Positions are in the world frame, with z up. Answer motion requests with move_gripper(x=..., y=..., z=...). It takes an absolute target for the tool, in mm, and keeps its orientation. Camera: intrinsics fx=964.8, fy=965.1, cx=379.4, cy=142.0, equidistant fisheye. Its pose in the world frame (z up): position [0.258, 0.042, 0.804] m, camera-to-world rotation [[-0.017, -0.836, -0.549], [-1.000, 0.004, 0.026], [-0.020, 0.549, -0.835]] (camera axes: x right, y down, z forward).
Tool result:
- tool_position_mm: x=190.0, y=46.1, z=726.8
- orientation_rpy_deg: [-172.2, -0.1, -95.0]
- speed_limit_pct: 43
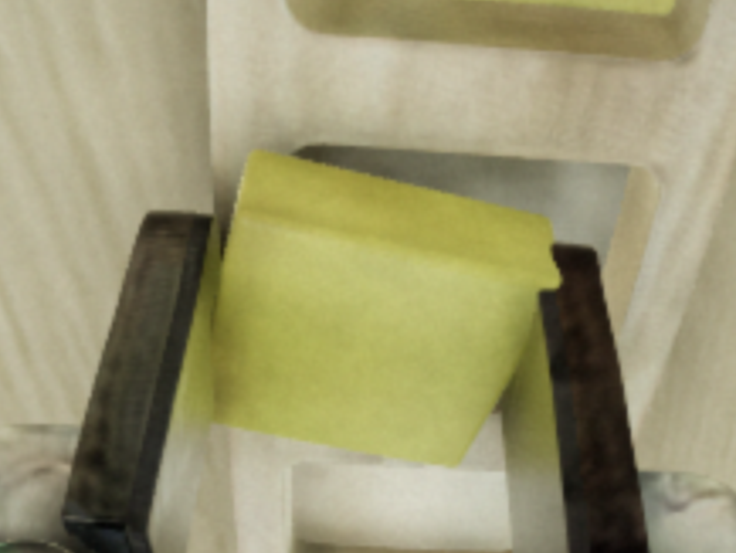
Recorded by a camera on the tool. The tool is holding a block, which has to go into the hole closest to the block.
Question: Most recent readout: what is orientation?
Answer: [-172.2, -0.1, -95.0]
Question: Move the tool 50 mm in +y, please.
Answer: move_gripper(x=190.0, y=96.1, z=726.8)
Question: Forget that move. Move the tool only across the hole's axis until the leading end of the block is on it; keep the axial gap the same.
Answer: move_gripper(x=187.4, y=35.9, z=726.8)
